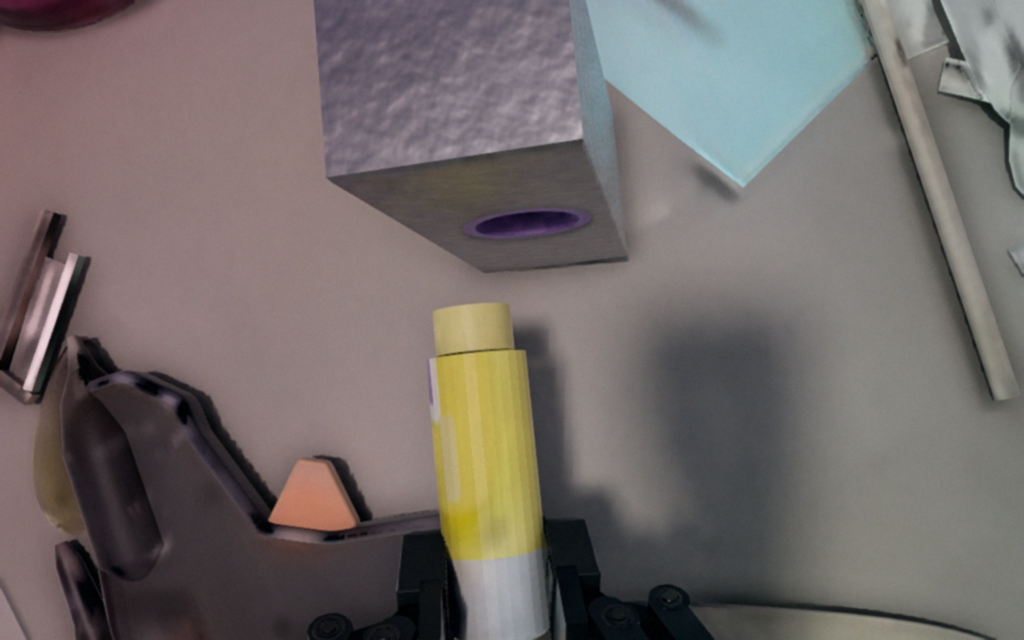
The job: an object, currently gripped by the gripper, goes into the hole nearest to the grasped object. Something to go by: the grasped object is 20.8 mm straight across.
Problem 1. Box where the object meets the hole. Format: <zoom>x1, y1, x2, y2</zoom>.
<zoom>190, 80, 750, 640</zoom>
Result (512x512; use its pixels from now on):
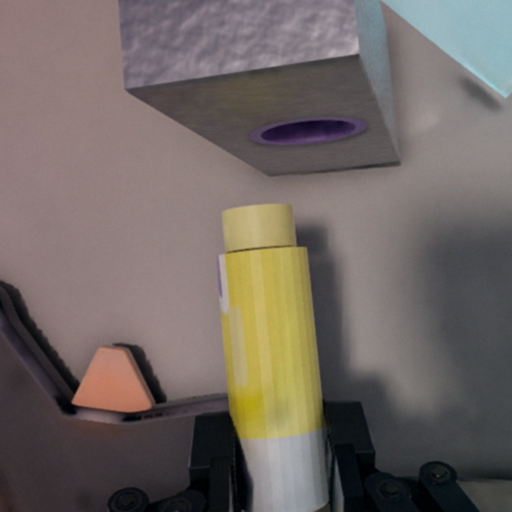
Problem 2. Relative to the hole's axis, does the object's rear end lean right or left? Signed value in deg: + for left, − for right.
-1
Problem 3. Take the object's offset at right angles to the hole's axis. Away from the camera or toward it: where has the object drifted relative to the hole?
Away from it
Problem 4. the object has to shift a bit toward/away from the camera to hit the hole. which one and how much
toward, 3.0 mm
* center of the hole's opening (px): (308, 131)
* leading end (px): (257, 209)
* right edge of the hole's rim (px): (355, 127)
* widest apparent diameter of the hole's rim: 96 px
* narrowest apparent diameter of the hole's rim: 21 px
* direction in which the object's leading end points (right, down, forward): [-0.10, -0.99, 0.10]
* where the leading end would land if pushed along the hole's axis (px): (251, 139)
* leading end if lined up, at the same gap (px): (314, 202)
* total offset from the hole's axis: 1.35 cm
